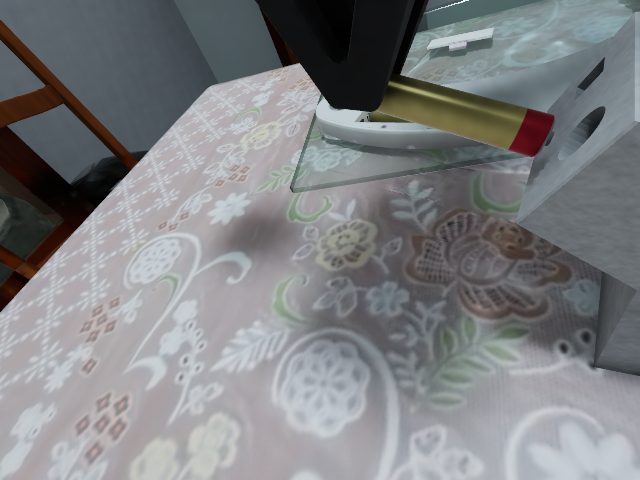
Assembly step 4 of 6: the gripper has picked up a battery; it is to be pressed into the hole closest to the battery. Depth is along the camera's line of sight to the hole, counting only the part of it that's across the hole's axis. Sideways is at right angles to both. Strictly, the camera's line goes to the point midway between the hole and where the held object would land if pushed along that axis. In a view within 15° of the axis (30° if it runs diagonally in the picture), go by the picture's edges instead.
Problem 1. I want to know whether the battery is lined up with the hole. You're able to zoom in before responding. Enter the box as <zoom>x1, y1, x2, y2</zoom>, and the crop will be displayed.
<zoom>350, 0, 640, 290</zoom>
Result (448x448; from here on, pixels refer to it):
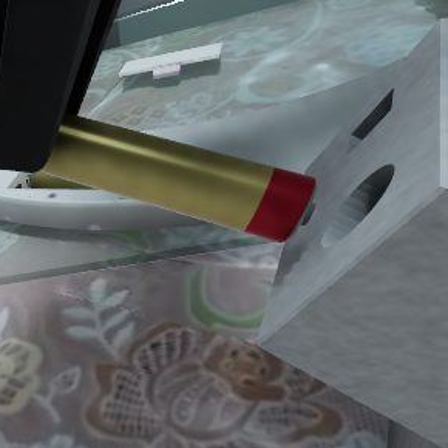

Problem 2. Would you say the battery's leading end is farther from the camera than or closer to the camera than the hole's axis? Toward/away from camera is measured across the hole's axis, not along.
Farther

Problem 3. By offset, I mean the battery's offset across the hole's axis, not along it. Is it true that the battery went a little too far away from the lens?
Yes

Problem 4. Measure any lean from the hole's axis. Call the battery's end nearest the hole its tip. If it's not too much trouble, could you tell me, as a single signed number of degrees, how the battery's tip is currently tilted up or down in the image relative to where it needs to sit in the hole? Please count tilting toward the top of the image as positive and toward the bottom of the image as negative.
+11°

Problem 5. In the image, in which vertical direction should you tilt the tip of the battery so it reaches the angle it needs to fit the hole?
Down

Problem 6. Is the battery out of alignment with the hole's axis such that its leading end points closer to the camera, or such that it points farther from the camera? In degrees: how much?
4° closer

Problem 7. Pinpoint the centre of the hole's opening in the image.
(355, 206)

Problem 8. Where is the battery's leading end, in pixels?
(309, 214)

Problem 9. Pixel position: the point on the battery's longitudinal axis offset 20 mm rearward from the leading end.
(180, 178)

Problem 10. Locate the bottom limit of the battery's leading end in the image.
(294, 244)

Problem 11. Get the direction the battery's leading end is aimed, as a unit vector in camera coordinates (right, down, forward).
[0.88, 0.38, -0.28]

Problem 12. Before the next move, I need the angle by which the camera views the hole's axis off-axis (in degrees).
74

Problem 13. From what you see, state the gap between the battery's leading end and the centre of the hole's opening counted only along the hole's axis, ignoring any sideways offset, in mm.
3.1

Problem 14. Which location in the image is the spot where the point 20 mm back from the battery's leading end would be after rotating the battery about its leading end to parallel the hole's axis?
(192, 155)

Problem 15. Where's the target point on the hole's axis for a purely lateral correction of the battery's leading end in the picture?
(335, 196)
